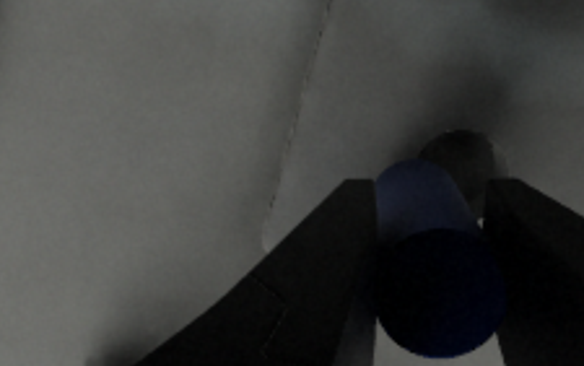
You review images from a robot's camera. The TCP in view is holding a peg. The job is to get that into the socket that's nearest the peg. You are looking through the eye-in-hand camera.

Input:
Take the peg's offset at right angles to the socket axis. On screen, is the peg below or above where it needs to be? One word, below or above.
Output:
below
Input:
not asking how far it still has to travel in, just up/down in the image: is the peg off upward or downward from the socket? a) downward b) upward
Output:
a
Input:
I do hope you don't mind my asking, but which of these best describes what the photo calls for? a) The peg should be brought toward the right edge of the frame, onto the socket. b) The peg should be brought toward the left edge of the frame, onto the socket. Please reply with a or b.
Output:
a
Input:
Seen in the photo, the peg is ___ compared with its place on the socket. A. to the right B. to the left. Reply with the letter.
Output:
B
